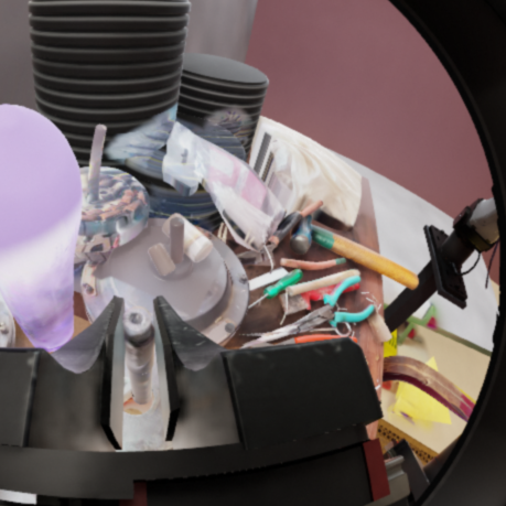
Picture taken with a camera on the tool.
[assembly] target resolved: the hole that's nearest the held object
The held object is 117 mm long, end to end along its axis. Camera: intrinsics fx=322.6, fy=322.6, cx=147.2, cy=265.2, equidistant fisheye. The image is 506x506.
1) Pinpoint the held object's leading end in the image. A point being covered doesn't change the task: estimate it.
(142, 395)
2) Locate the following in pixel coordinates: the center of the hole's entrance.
(135, 397)
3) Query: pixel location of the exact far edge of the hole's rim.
(138, 380)
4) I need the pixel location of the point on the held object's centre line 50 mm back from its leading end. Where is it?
(140, 373)
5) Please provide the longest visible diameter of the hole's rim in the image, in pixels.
37 px
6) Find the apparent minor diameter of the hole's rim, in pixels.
34 px
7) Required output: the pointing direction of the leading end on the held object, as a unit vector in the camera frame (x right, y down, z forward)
[0.00, 0.63, 0.78]
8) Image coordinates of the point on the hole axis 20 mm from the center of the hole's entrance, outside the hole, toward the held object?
(136, 389)
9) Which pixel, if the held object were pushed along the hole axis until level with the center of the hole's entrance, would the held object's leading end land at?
(141, 397)
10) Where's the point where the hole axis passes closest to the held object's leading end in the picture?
(135, 396)
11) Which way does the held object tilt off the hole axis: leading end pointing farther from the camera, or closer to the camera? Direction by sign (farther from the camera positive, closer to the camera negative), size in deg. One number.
1.5
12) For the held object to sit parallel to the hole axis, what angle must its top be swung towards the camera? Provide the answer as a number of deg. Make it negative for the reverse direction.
-1.5
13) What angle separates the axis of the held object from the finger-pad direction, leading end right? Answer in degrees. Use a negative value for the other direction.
0.6
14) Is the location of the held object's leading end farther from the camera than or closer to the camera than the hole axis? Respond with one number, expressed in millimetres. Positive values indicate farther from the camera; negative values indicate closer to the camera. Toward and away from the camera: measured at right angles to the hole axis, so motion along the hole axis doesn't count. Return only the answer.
1
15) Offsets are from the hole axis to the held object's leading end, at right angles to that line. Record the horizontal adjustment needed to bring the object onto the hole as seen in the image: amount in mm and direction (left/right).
5 mm left
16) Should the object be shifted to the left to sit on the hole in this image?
Yes
